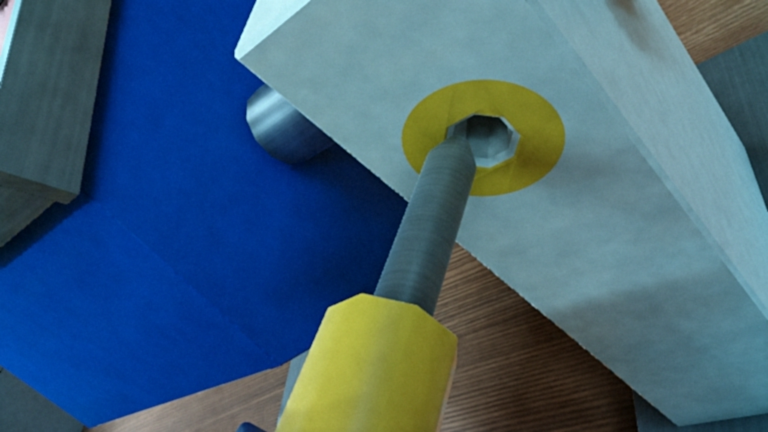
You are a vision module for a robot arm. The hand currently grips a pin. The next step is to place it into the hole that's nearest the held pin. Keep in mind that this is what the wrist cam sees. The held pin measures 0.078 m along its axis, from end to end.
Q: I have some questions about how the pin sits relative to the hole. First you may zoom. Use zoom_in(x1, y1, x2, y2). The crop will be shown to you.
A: zoom_in(320, 40, 570, 290)
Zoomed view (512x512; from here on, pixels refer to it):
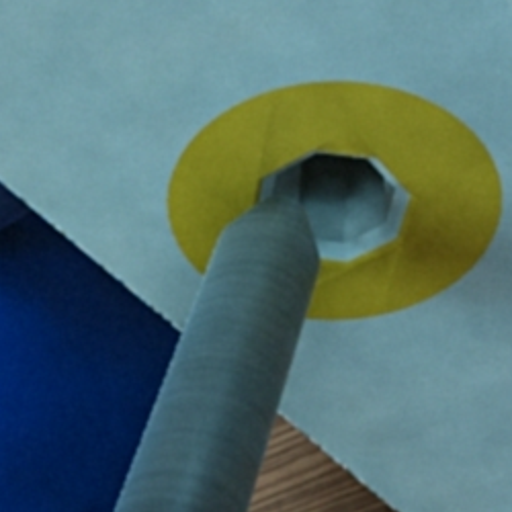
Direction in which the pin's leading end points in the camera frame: [0.30, -0.72, 0.63]
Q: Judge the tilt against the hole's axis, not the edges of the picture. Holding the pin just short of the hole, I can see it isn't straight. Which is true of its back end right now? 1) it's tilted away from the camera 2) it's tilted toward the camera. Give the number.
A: 2
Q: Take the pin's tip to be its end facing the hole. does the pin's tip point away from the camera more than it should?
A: yes
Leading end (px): x=282, y=213
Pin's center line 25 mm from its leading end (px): x=199, y=460
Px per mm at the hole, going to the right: 12.9
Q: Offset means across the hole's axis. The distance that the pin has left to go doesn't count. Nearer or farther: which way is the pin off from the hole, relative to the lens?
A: Nearer
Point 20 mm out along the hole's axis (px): x=327, y=416
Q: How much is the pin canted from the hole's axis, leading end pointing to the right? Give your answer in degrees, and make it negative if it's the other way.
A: 11
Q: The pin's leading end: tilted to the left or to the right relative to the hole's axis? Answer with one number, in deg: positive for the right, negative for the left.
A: 11
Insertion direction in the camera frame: [0.11, -0.78, 0.62]
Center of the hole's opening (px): x=330, y=212
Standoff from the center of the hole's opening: 1.1 mm
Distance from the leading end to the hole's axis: 3.8 mm
